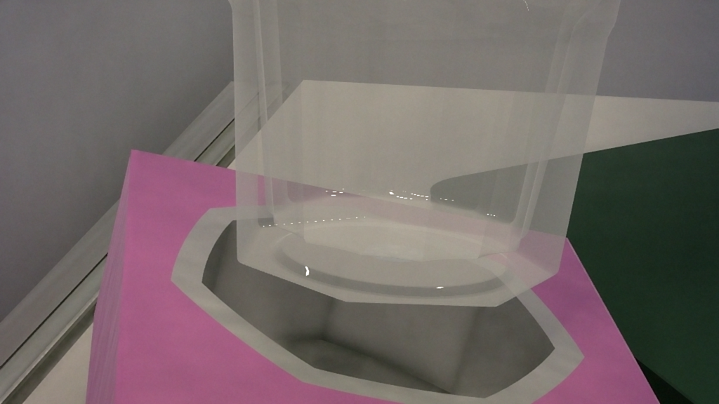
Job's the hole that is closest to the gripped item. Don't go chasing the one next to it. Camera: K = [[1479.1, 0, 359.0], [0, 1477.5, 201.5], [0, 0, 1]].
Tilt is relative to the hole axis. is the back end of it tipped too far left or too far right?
left
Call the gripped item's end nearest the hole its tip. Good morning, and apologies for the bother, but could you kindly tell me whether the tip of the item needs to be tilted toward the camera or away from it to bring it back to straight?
Away
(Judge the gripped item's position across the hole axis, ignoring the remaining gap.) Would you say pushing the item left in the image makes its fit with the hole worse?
No
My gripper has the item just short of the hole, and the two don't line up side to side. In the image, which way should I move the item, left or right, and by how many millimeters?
Left, 0.9 mm
